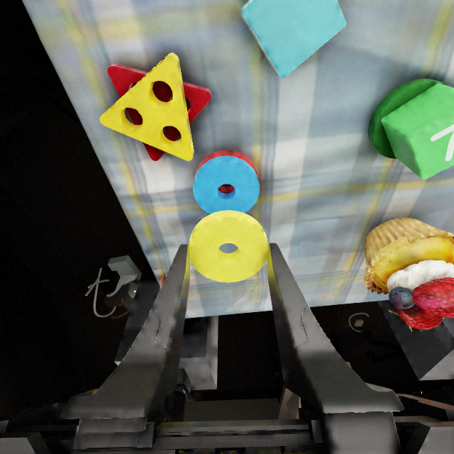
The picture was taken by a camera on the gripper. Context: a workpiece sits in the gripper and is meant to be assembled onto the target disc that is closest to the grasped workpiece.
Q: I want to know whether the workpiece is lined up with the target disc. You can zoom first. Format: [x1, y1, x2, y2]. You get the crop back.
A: [130, 120, 290, 280]
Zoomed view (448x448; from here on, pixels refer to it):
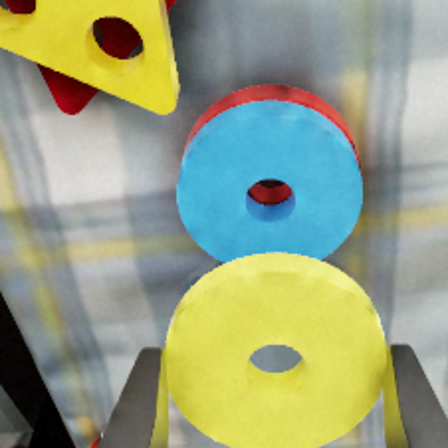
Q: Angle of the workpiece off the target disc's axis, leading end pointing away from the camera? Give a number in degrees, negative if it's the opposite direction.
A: 11
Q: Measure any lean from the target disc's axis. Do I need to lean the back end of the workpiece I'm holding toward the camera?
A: No.
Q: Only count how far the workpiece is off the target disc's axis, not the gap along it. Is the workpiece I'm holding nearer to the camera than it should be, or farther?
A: It's farther than it should be.
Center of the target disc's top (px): (269, 201)
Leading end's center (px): (275, 348)
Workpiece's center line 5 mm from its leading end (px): (275, 362)
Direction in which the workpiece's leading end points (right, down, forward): [-0.01, -0.50, 0.87]
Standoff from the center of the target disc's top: 38.3 mm
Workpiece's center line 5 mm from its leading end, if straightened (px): (275, 365)
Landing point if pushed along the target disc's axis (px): (273, 239)
